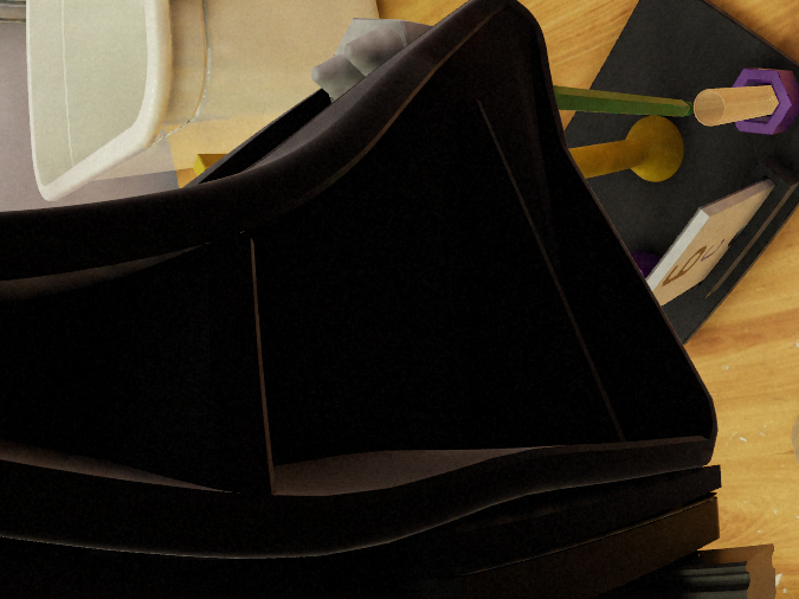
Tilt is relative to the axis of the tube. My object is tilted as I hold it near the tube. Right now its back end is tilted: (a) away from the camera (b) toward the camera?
b

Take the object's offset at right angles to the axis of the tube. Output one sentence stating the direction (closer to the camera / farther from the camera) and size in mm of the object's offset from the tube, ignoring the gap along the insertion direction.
The object is 2 mm farther from the camera.

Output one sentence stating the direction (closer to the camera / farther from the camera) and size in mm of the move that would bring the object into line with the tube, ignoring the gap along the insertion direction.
Move it 2 mm closer to the camera.

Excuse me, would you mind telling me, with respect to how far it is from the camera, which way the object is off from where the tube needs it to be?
Too far from the camera

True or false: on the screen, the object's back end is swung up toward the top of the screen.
True

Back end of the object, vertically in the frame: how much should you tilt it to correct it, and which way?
4°, down

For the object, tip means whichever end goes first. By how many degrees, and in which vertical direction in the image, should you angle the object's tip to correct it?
4° up
